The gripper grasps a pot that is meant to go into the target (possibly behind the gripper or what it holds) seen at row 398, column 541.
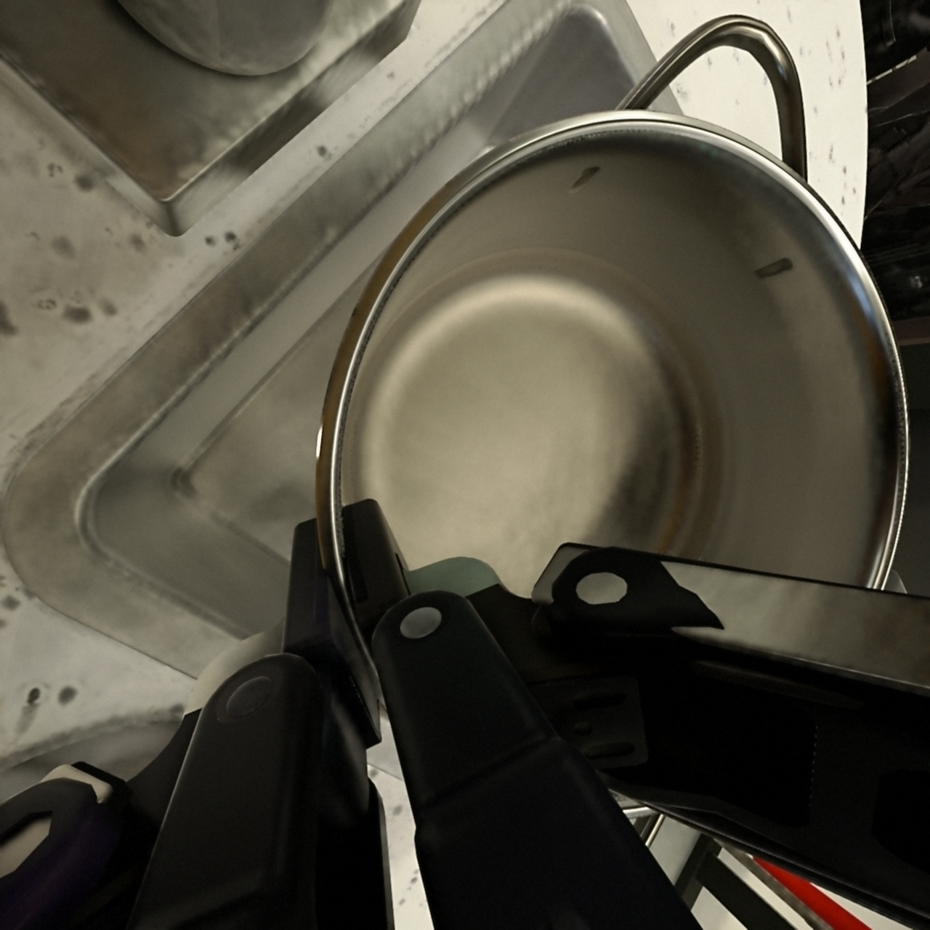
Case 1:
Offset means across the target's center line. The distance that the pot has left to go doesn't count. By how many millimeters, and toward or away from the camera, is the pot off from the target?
12 mm toward the camera.

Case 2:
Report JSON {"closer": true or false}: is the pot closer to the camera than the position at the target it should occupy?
{"closer": true}

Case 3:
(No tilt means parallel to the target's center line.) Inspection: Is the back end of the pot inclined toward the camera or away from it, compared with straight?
The back end is inclined 9° toward the camera.

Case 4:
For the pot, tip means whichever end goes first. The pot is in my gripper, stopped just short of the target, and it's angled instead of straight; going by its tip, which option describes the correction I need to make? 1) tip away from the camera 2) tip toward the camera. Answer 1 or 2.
2

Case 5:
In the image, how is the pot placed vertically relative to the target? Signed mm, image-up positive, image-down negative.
-21 mm

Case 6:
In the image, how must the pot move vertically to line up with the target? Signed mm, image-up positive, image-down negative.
+21 mm

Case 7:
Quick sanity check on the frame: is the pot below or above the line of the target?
Below
